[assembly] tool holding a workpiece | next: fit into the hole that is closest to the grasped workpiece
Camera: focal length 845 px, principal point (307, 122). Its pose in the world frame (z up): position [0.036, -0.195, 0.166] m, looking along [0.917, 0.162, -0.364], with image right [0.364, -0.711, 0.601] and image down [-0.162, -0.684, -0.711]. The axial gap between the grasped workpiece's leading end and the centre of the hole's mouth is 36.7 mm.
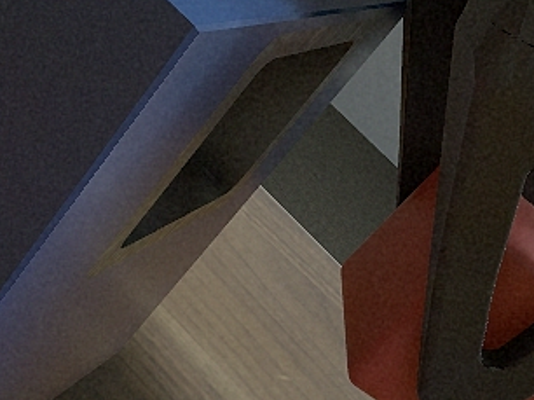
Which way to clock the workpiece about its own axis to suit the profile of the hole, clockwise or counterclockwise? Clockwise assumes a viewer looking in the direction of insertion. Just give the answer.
Counterclockwise
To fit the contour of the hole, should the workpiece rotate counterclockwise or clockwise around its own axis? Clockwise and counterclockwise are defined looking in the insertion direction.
Counterclockwise
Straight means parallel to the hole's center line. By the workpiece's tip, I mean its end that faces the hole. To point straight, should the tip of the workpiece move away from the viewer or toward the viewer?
away
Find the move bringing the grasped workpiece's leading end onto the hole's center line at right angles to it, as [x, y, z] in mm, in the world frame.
[-20.0, 0.0, 3.2]
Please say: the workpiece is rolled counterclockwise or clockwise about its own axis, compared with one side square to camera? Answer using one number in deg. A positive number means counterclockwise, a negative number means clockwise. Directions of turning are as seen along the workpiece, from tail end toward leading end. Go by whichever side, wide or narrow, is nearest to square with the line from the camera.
21
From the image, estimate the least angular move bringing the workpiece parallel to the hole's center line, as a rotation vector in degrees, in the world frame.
[-3, 0, -25]
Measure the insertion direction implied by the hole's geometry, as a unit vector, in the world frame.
[0.00, 1.00, 0.00]
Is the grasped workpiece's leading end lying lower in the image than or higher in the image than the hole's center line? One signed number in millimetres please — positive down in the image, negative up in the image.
-5.3
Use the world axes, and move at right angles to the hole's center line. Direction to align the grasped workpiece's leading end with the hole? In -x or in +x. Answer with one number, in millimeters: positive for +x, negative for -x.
-20.0
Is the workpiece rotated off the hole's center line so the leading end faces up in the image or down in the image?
Down
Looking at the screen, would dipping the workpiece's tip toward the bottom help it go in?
No
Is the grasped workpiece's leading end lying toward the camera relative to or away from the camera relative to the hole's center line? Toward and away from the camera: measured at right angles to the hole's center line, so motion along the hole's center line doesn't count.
Away
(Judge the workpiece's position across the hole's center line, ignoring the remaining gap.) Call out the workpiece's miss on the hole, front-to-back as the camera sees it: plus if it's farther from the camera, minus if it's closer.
+19.5 mm
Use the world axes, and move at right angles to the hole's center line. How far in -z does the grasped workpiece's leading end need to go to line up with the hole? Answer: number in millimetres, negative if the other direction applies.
-3.2
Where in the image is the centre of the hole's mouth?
(245, 137)
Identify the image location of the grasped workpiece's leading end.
(403, 253)
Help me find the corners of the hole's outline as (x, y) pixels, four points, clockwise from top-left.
(267, 59), (358, 38), (231, 191), (114, 253)
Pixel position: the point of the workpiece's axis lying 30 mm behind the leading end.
(507, 330)
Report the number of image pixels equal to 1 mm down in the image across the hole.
5.3
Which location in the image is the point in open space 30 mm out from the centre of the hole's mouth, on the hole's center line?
(359, 249)
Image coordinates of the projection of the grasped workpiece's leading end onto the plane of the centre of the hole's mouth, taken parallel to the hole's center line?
(277, 131)
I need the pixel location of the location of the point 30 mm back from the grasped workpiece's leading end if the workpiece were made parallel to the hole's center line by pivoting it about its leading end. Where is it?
(512, 360)
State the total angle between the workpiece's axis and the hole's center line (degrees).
25°
